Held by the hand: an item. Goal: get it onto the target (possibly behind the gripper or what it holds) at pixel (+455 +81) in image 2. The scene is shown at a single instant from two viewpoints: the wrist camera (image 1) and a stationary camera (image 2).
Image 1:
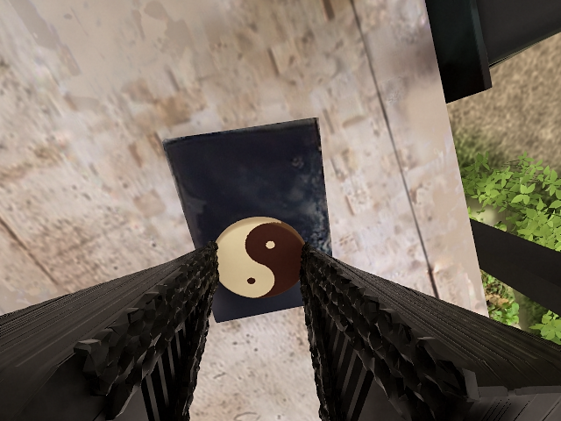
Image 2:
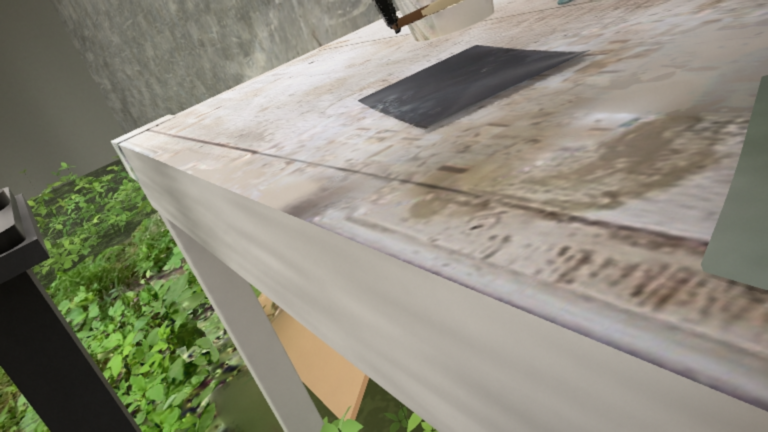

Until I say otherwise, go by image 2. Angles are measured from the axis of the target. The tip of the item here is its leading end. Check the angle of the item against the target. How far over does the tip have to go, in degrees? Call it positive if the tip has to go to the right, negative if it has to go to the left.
-2°
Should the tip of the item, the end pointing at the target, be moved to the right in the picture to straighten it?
No
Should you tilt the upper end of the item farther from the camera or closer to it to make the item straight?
closer
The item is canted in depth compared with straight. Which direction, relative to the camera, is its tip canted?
Toward the camera
